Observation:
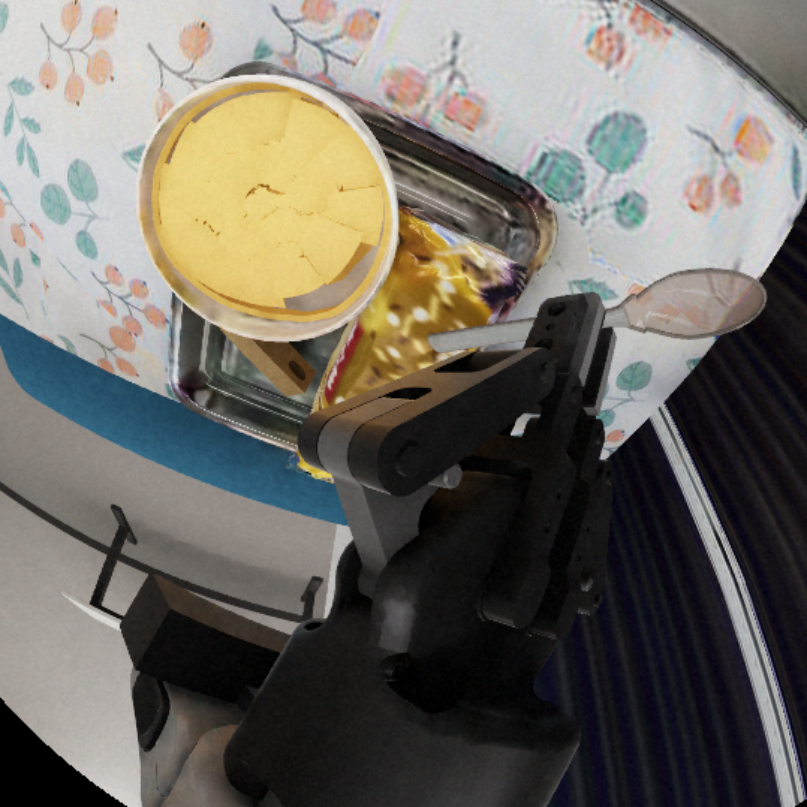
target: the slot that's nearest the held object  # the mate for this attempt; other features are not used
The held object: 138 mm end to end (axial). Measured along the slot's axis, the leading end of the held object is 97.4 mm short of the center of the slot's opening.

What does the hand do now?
Swing the held object's back end 5° up in the image and 7° away from the camera, pivoting on its leading end. Shift the held object 2.3 mm up in the image. Then push it straight in.
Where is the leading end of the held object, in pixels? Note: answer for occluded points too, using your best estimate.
(431, 344)
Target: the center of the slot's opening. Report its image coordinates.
(297, 370)
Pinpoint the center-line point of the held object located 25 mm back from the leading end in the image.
(477, 338)
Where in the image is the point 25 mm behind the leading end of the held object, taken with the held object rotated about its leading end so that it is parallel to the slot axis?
(480, 332)
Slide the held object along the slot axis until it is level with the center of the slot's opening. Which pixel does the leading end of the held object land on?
(298, 373)
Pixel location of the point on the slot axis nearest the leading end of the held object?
(430, 339)
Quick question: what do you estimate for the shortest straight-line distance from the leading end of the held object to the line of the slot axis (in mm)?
2.4
